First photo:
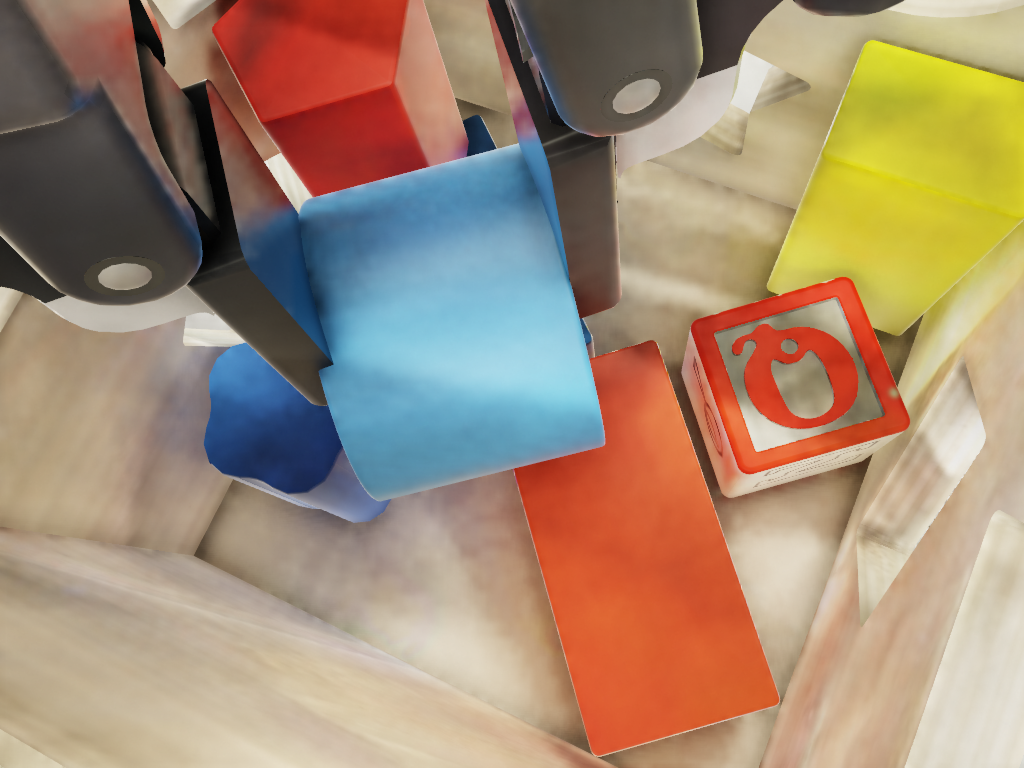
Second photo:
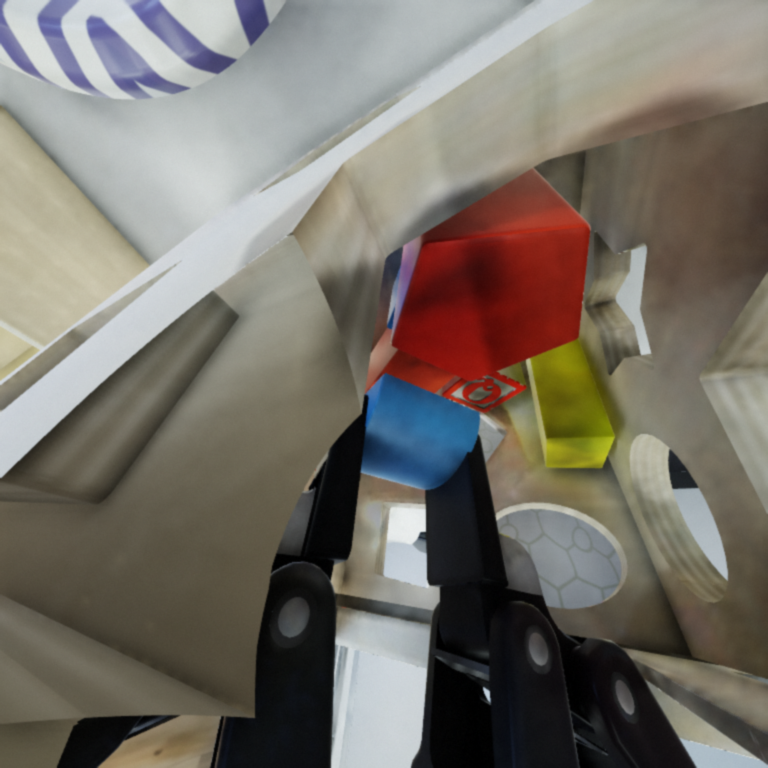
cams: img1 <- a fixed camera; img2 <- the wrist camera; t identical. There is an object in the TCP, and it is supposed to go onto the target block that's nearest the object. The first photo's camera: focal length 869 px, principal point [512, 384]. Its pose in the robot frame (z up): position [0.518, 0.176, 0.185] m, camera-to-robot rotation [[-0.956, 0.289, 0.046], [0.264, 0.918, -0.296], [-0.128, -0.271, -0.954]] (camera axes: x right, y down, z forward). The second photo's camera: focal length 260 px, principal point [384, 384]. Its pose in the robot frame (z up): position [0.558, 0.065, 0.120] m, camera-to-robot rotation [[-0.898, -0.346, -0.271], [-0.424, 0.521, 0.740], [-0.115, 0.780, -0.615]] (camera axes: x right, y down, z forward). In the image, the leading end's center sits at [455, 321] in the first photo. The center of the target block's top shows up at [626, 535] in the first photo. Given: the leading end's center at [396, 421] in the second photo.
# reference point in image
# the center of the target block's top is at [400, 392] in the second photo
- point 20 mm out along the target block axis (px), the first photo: [625, 520]
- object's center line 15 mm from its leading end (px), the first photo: [435, 285]
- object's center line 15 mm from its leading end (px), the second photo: [390, 468]
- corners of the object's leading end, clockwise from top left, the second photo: [384, 372], [480, 412], [403, 451], [331, 428]
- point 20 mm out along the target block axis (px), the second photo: [396, 427]
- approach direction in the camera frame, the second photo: [0.11, -0.78, 0.61]
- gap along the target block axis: 36.0 mm
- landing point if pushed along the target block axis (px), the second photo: [403, 344]
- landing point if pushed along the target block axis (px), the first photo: [495, 392]

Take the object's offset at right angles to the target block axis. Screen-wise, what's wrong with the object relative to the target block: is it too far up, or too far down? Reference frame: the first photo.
It's too far up on the screen.

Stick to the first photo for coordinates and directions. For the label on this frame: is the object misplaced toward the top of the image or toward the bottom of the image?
Top

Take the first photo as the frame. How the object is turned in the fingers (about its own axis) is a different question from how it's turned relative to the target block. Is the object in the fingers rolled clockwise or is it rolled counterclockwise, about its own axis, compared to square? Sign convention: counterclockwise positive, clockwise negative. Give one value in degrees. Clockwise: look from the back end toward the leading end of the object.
-4

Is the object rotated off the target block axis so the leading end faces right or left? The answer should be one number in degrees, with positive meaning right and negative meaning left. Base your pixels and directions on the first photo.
-2

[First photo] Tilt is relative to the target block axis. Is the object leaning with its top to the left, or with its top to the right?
Top to the right

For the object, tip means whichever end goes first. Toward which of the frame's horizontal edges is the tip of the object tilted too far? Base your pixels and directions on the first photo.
Toward the top edge

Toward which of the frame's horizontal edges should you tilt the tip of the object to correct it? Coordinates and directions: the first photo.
Toward the bottom edge

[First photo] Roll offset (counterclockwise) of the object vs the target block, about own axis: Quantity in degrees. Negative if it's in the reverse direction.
-3

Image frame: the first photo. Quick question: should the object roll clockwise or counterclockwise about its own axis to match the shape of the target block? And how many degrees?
counterclockwise, 3°
